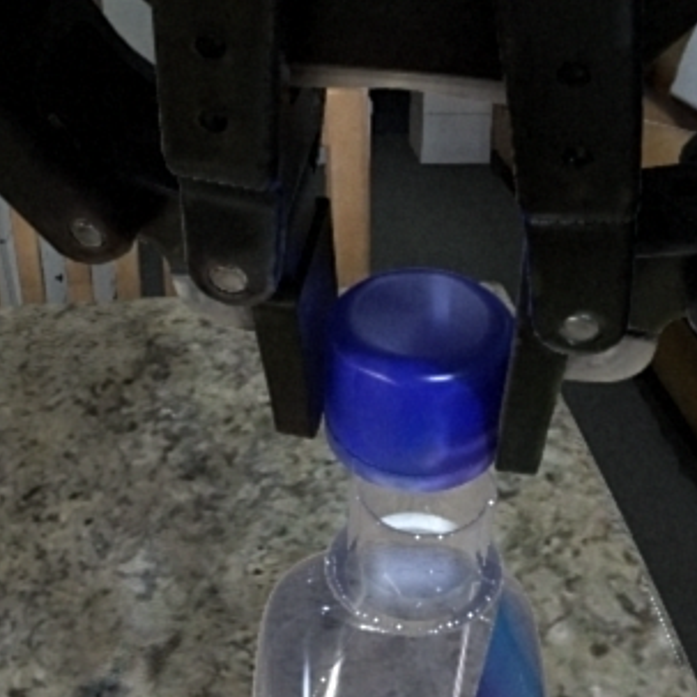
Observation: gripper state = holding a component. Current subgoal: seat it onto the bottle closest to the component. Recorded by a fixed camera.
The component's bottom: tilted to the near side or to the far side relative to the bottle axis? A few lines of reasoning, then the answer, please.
If it were straight, the component would be seen about 52° from end-on
It's seen about 46° from end-on
Its rear end leans 52 - 46 = 6° to the near side, so its bottom points to the far side
Final answer: Far side
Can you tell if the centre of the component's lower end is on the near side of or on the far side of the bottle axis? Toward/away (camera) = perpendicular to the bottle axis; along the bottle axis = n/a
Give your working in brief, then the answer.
Bottom at (414, 425), bottle at (424, 487)
Gap along the axis ≈ 7.9 mm
Pushed straight on, it lands at (411, 461)
Its miss has a component of 25.2 px to the far side
Scale that way ≈ 3.87 px/mm
Offset = 25.2 / 3.87 = 6.5 mm
Final answer: Far side
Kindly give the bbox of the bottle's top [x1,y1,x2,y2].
[350, 440, 497, 541]
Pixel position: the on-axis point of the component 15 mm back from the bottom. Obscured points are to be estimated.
(420, 357)
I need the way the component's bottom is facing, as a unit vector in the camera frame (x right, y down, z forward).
[0.08, 0.77, 0.63]
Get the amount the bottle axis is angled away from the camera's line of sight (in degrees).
48
